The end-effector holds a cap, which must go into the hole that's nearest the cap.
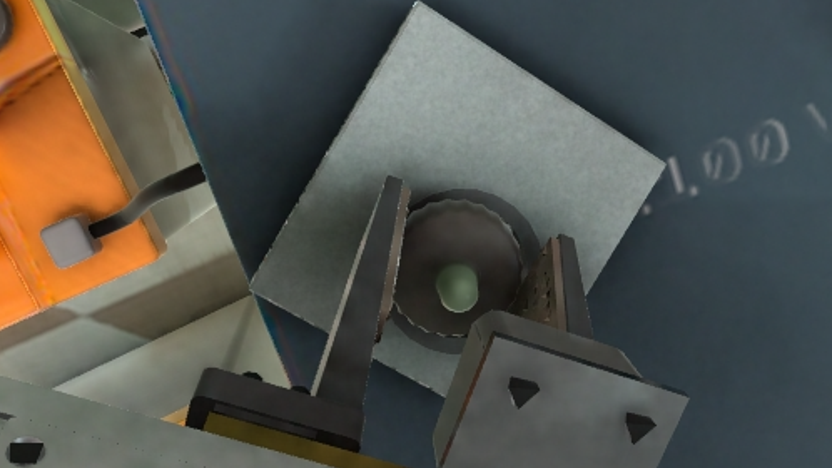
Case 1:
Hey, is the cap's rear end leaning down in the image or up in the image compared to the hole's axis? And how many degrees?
Down, 11°
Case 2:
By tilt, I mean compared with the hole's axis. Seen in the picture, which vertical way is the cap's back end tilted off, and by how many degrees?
Down, 11°
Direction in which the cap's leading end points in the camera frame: [-0.05, -0.34, 0.94]
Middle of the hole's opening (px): (462, 272)
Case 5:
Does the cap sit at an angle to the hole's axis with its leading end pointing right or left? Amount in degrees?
Right, 5°
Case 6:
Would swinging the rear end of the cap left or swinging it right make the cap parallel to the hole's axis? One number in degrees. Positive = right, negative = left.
+5
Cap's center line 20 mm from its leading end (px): (458, 291)
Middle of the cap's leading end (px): (452, 263)
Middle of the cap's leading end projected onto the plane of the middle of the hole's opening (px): (449, 260)
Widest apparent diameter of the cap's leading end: 136 px
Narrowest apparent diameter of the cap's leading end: 126 px
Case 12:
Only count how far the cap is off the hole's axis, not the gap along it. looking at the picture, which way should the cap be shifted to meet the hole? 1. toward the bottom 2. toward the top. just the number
1
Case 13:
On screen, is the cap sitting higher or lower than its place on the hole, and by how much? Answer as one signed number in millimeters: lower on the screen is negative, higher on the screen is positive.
+3.5 mm
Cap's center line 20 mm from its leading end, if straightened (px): (466, 275)
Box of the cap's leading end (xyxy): [384, 197, 519, 324]
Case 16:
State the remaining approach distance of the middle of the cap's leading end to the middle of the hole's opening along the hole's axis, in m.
Unclear from nearly end-on: probably 0.0000 to 0.0080 m. A side view would settle it.
